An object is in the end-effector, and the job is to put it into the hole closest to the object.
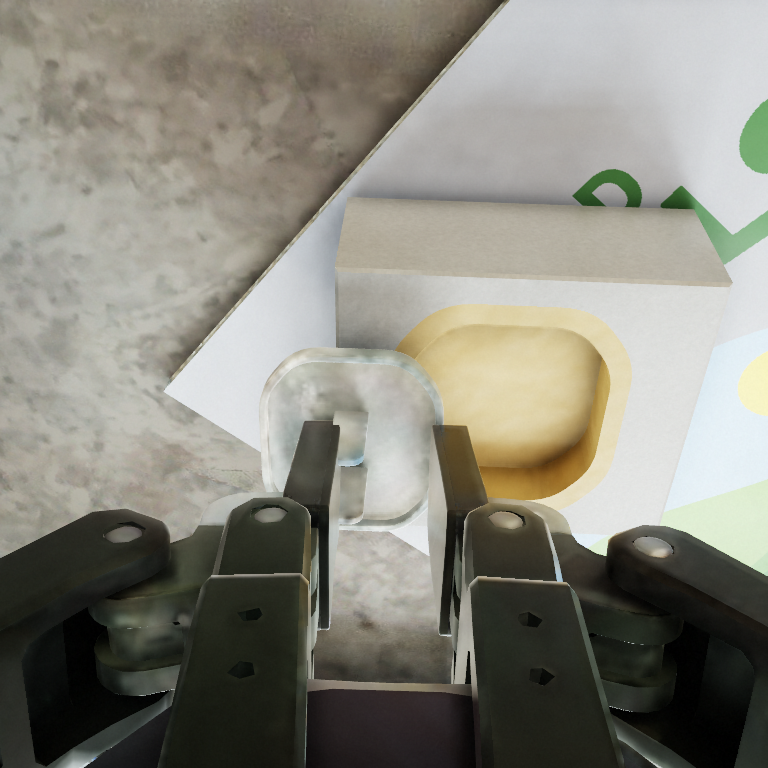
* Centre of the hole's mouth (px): (503, 418)
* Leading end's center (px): (351, 438)
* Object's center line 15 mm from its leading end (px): (346, 486)
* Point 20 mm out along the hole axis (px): (510, 488)
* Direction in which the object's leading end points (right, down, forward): [0.03, -0.50, 0.87]
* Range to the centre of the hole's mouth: 17.6 cm
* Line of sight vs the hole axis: 39.7 deg
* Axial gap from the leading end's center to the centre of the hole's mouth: 10.6 mm
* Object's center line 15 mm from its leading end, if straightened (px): (345, 494)
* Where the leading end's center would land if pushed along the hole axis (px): (356, 403)
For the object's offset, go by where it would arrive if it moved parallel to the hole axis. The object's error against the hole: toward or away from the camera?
Toward
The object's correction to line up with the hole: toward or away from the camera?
Away
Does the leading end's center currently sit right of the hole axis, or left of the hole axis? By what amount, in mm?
Left, 29.5 mm
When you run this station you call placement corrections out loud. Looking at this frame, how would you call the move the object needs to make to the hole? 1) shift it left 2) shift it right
2
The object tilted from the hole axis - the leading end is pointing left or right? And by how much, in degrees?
Left, 0.9 deg
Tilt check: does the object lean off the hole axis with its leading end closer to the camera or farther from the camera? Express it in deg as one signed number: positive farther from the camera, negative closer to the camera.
+7.2
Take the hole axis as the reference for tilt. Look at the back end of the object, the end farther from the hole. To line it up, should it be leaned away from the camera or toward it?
Away
